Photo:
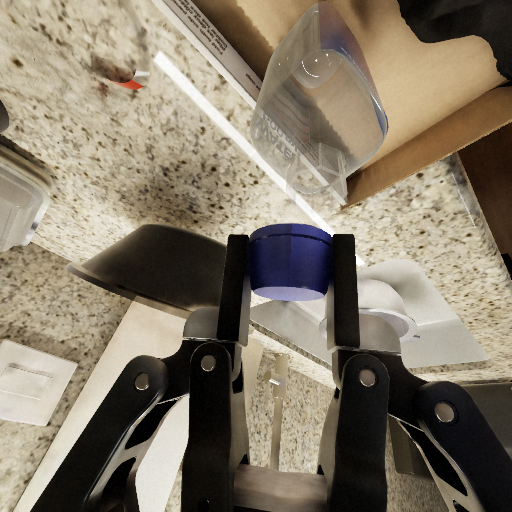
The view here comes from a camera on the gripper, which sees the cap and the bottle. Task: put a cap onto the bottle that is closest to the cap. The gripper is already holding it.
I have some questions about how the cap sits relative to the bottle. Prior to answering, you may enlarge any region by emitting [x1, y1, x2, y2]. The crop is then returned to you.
[200, 110, 430, 340]
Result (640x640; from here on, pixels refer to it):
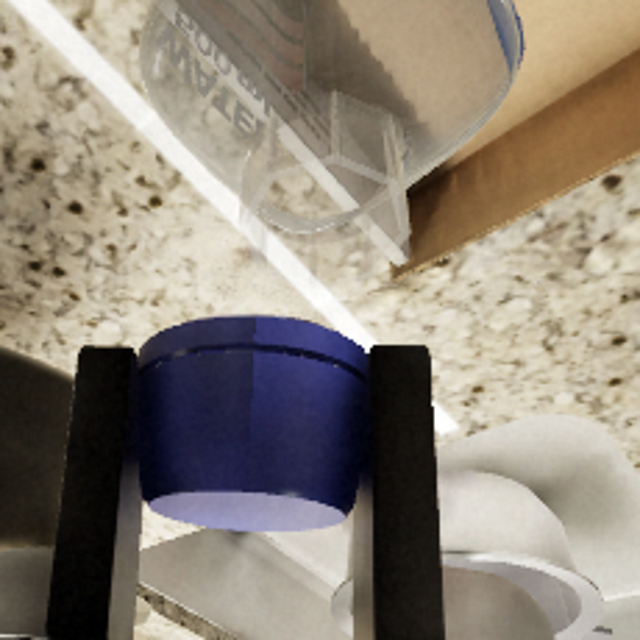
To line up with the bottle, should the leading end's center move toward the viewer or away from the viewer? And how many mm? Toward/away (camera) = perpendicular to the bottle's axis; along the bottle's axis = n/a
Toward, 2.3 mm
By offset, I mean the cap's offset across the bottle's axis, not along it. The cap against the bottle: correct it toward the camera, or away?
toward the camera
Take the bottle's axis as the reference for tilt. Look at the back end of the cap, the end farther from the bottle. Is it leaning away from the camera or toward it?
Away
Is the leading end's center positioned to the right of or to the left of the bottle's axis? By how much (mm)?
Left, 9.6 mm
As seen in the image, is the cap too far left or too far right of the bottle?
Too far left
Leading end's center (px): (251, 359)
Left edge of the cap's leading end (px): (138, 357)
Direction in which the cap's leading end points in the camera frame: [0.09, -0.94, 0.32]
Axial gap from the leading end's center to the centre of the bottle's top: 25.2 mm
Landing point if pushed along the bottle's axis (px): (260, 241)
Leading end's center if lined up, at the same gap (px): (323, 349)
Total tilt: 19°
